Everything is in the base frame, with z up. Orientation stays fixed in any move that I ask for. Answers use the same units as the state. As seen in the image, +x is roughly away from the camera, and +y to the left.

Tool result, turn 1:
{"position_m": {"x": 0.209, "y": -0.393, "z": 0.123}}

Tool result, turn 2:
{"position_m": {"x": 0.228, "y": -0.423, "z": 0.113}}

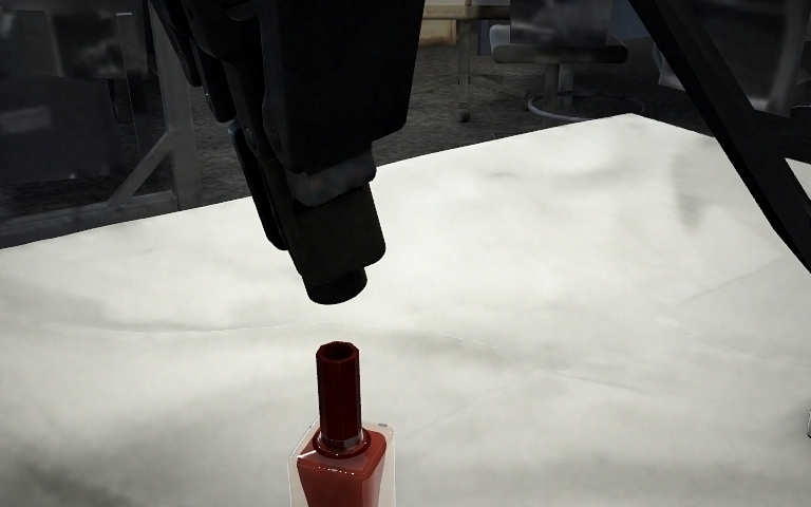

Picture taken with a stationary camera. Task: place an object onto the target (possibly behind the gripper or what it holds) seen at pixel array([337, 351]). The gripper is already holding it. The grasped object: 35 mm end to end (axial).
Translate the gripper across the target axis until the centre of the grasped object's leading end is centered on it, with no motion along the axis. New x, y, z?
{"x": 0.236, "y": -0.421, "z": 0.113}

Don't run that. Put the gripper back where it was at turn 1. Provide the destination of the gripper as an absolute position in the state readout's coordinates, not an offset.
{"x": 0.209, "y": -0.393, "z": 0.123}

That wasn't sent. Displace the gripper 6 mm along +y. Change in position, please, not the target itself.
{"x": 0.000, "y": 0.006, "z": 0.000}
